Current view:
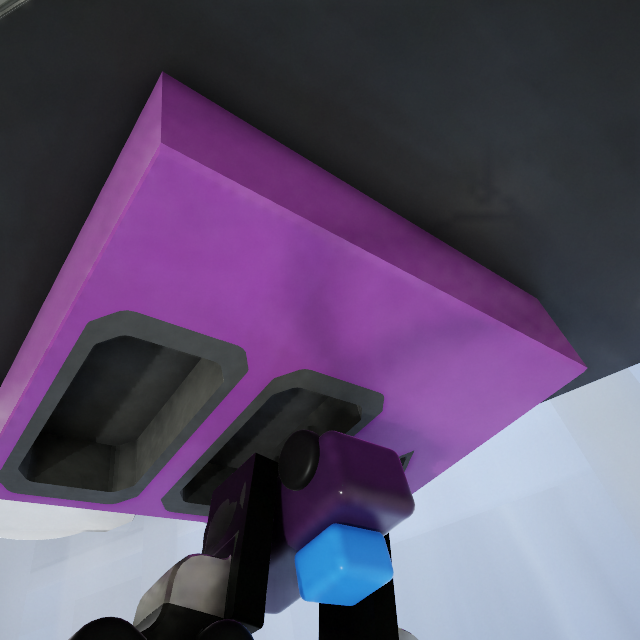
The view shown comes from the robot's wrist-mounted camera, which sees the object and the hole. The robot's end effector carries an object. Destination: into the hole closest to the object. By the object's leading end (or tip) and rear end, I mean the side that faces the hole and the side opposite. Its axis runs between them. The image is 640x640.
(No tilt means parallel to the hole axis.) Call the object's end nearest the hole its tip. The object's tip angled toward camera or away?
away
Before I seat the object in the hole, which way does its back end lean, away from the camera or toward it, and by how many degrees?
Toward the camera, by 4 degrees.
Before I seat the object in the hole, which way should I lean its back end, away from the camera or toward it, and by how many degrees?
Away from the camera, by 4 degrees.
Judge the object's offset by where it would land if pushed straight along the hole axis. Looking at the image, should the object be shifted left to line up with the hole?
Yes
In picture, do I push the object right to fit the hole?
No
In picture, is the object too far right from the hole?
Yes
